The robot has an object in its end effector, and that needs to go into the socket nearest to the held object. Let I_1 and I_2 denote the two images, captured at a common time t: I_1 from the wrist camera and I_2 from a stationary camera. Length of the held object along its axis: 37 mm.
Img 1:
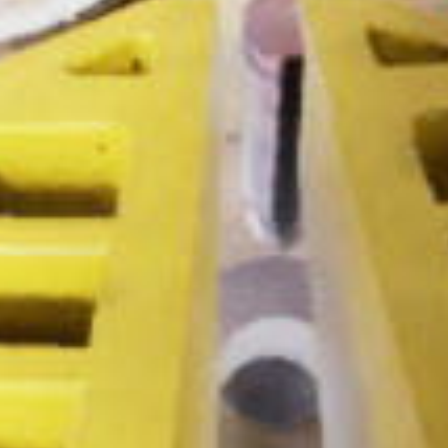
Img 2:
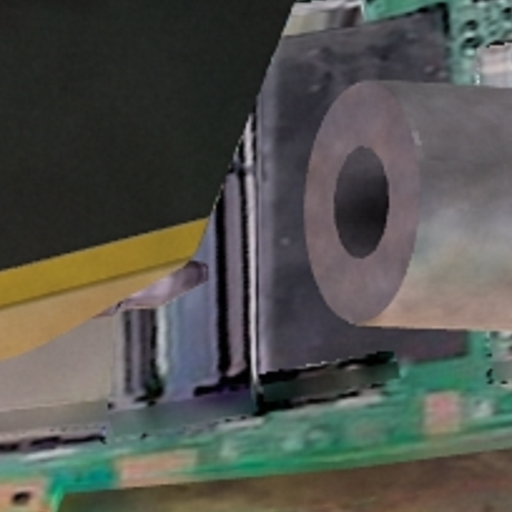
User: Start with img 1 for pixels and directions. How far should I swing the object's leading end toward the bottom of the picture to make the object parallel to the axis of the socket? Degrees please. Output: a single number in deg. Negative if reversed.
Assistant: -10

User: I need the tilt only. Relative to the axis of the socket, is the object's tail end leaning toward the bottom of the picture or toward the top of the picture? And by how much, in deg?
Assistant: up, 10 deg

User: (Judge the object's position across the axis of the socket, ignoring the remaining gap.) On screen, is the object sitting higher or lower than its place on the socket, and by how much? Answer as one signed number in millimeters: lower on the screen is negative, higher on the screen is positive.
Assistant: +9.3 mm

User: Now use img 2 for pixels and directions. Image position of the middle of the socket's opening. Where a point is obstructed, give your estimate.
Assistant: (361, 202)

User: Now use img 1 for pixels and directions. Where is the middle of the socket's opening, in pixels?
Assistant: (277, 371)

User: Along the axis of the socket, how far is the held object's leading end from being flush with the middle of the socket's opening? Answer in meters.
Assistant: 0.0154 m

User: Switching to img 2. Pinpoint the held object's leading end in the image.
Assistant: (205, 271)

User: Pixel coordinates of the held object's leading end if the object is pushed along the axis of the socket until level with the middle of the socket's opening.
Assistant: (335, 277)

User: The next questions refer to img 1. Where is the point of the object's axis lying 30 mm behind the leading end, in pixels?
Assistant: (288, 70)

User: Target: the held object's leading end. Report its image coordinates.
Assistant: (281, 246)

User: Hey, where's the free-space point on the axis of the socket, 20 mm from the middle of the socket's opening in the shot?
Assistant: (284, 332)

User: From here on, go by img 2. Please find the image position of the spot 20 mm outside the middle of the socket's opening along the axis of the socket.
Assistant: (190, 194)

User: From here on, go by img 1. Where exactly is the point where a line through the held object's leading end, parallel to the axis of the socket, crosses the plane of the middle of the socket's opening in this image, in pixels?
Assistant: (275, 285)

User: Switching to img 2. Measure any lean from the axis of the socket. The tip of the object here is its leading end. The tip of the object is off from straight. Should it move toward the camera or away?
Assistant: away

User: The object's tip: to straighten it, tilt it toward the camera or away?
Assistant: Away, by 5°.
